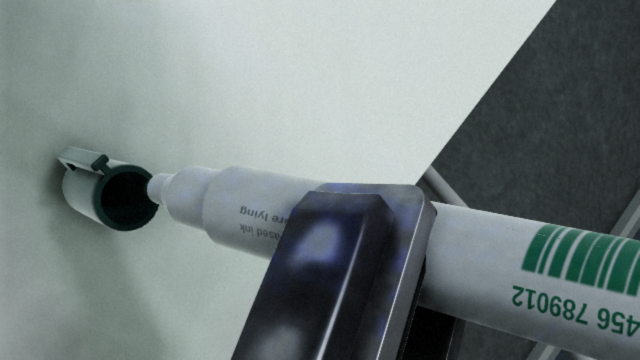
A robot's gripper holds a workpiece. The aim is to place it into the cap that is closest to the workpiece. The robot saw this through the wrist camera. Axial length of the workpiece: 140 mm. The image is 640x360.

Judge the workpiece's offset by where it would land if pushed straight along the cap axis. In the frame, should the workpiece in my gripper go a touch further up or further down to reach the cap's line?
down

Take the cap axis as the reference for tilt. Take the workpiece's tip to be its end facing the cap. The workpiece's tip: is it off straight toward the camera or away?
Toward, by 16.3°.
